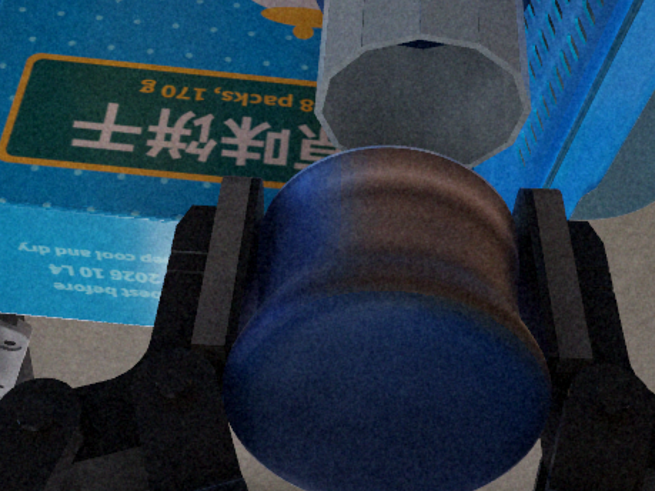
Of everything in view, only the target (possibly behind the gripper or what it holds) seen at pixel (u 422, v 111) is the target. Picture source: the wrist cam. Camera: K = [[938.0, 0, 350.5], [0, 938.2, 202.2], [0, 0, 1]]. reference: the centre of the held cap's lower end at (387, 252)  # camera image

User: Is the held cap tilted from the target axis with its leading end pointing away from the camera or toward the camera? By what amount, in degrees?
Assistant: 17.9 degrees away

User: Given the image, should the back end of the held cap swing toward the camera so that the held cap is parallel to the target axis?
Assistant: No

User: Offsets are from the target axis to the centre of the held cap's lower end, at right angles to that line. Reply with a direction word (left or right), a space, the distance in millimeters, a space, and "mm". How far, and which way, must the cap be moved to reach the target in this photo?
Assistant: right 5.9 mm

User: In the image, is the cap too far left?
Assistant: Yes

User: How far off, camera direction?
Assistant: 9.5 mm too far from the camera.

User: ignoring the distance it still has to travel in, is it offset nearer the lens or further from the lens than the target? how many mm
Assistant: further from the lens, 9.5 mm

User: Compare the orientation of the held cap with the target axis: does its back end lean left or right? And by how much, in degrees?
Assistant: 0.9 degrees right
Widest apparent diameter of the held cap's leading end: 259 px
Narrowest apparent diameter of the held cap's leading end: 198 px
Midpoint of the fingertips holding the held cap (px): (387, 232)
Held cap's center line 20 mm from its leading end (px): (386, 331)
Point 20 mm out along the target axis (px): (421, 197)
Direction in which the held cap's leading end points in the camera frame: [0.04, -0.60, 0.80]
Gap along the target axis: 25.7 mm
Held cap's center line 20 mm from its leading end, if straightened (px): (384, 353)
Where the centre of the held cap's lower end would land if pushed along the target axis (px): (391, 142)
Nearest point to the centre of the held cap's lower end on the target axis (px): (421, 224)
